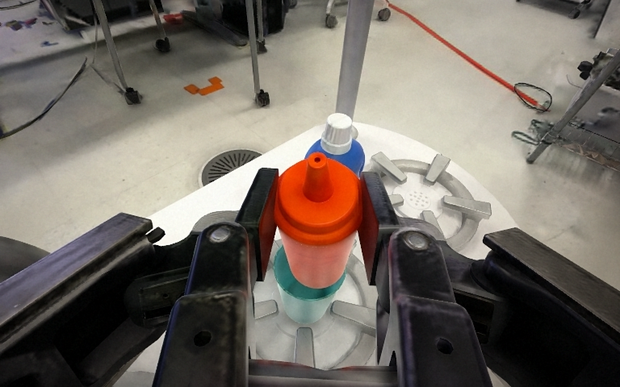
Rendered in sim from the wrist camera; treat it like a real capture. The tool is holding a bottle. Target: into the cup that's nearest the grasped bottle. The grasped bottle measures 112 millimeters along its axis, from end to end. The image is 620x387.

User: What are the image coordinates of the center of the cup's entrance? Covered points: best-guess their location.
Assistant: (310, 264)

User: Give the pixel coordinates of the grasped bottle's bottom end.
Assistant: (317, 259)

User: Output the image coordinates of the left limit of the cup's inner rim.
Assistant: (275, 259)

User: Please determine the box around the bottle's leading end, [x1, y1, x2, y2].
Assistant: [289, 232, 345, 289]

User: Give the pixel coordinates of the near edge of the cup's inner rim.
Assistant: (305, 298)

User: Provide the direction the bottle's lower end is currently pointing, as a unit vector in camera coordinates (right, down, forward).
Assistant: [0.02, 0.46, 0.89]

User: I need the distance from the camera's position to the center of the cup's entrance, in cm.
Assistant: 20.5 cm

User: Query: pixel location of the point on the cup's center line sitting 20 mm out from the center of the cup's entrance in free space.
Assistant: (311, 249)

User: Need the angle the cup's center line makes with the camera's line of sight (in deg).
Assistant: 27°

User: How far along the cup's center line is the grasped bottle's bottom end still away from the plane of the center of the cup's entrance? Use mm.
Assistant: 15.5 mm

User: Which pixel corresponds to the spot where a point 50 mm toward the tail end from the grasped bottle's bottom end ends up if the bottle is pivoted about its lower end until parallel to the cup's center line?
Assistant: (324, 211)

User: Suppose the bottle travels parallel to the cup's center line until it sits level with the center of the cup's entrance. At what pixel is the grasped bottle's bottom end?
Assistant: (315, 270)

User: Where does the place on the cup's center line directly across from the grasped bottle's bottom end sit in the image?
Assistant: (311, 253)

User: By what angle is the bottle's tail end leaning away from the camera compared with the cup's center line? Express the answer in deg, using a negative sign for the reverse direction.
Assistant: -13

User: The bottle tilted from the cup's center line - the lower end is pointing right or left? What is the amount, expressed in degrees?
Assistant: Right, 2°

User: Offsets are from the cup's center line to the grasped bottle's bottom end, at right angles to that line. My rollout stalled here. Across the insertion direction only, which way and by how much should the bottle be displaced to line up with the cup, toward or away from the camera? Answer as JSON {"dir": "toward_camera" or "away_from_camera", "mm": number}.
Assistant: {"dir": "away_from_camera", "mm": 3.9}

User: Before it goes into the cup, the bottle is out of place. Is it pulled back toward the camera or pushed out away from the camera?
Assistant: Pulled back

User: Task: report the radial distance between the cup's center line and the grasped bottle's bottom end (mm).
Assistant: 5.8 mm
